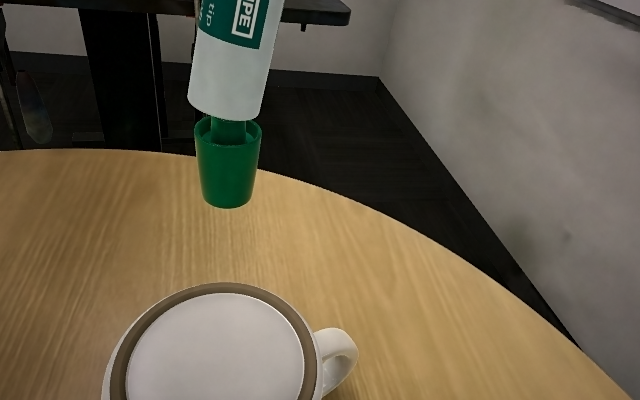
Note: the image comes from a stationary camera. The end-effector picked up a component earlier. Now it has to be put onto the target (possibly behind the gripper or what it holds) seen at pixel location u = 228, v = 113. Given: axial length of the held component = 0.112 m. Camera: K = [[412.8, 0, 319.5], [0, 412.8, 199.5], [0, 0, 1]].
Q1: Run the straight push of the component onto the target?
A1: Not yet. Swing the component's upper end 9 degrees left and 6 degrees towards the camera, pivoting on its bottom. Move the component 1.3 mm right and 4.8 mm away from the camera. Then push it straight on.
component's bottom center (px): (223, 105)
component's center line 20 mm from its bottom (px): (238, 26)
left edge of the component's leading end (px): (187, 98)
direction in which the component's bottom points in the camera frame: [-0.29, 0.82, 0.50]
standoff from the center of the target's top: 4.6 mm
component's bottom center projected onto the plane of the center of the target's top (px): (223, 121)
